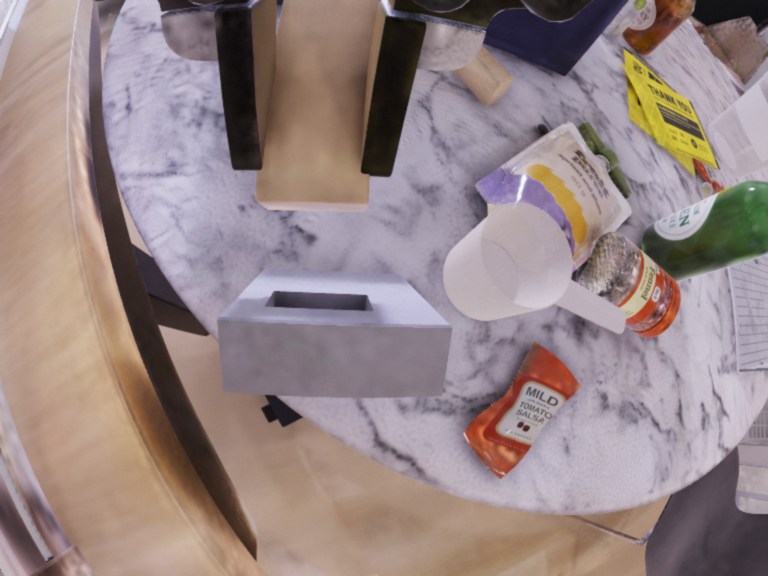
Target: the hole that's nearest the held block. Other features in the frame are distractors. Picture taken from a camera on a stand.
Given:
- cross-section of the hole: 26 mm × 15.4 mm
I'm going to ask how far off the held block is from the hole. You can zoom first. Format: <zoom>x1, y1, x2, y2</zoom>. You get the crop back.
<zoom>180, 0, 650, 470</zoom>
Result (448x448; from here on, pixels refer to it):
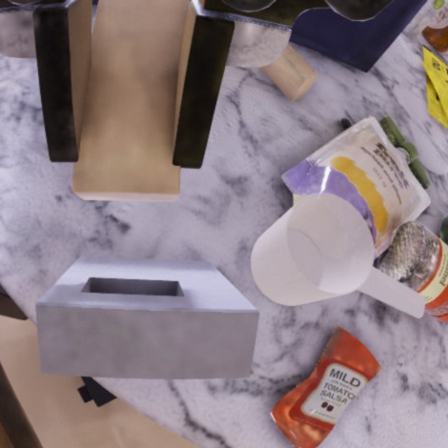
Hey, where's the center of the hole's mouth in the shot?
(133,286)
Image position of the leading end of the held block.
(126,197)
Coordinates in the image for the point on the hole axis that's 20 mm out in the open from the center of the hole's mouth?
(136,210)
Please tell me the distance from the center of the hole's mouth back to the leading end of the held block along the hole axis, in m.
0.0234
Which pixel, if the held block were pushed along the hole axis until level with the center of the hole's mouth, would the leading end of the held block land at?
(122,287)
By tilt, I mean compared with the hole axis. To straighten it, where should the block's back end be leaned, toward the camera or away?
It should be leaned toward the camera.
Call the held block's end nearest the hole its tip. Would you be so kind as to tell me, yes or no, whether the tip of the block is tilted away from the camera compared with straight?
No
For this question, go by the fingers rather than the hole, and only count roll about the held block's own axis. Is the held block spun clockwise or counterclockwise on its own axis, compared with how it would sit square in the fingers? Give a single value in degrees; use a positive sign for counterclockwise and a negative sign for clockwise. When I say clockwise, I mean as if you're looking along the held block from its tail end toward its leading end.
-1
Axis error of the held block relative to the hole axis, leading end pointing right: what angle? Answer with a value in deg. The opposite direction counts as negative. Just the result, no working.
1
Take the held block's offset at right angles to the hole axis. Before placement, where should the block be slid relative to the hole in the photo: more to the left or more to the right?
It should be slid more to the right.
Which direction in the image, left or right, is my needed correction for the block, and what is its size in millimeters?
Right, 2.7 mm
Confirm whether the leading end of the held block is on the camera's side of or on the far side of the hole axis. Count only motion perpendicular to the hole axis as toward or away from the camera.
Camera's side
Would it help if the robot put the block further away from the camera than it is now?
Yes
